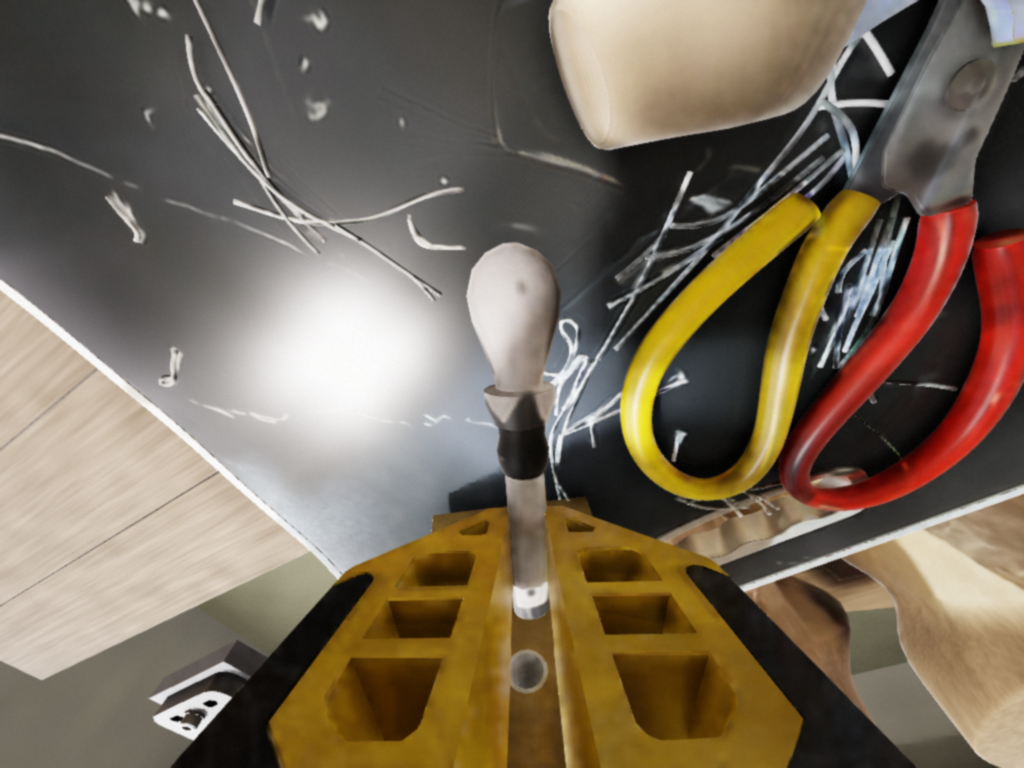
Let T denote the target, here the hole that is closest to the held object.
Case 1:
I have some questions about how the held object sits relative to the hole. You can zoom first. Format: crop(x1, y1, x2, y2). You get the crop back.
crop(410, 440, 710, 740)
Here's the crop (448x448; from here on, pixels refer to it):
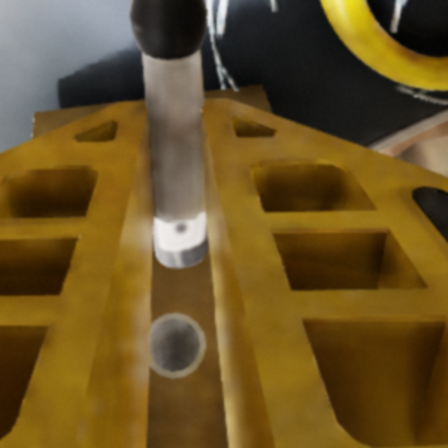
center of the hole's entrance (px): (174, 344)
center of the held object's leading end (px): (182, 257)
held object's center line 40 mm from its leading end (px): (171, 34)
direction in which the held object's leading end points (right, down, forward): [0.05, 0.96, 0.28]
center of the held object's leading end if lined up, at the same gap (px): (165, 241)
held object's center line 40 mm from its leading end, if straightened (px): (169, 68)
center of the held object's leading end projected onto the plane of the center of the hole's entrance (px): (189, 360)

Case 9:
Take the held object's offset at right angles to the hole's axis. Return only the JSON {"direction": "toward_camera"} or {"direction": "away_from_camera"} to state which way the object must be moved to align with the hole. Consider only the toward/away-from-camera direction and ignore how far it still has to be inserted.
{"direction": "away_from_camera"}

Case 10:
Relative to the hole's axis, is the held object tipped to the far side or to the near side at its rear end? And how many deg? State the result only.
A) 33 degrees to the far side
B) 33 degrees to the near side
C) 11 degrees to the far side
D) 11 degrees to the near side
C

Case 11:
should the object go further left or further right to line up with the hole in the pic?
further left

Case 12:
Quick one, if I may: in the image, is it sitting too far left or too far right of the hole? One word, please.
right

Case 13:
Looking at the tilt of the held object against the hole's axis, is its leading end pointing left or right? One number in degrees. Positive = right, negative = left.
-1
